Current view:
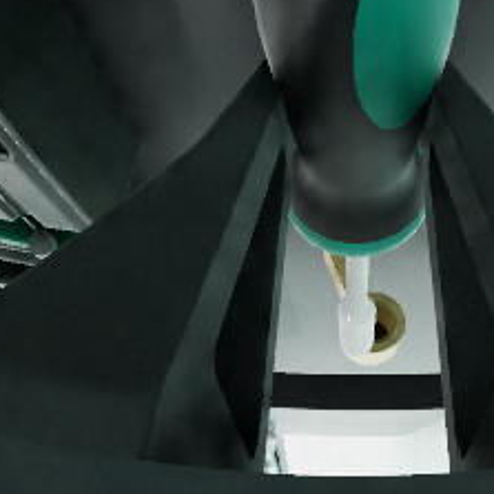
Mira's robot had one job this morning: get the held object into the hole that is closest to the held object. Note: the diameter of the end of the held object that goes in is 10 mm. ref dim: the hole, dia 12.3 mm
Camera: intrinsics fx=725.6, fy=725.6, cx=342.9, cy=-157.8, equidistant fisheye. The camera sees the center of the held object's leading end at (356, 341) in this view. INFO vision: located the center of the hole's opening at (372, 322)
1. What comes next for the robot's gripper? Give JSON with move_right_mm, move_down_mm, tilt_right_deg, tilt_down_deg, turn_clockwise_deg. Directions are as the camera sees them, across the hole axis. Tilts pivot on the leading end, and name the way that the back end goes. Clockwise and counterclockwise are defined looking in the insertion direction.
{"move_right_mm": 4.9, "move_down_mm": -7.0, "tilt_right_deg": 0, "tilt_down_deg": 7, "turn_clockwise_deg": 0}
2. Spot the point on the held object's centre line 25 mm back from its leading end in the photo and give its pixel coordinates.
(356, 318)
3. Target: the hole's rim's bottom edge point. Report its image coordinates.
(372, 340)
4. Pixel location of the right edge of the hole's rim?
(392, 321)
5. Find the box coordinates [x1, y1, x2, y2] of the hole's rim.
[352, 304, 392, 340]
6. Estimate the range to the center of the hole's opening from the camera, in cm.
24.2 cm
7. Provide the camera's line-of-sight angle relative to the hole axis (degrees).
11
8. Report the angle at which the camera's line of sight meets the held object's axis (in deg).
16
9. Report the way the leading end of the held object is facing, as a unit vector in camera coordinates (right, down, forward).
[0.01, 0.82, 0.57]
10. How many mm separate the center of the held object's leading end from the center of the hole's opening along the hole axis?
Can't tell exactly when looking along the axis: about 0 to 7 mm. A look from the side would settle it.
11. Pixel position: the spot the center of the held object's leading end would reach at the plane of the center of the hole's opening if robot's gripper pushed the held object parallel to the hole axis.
(356, 343)
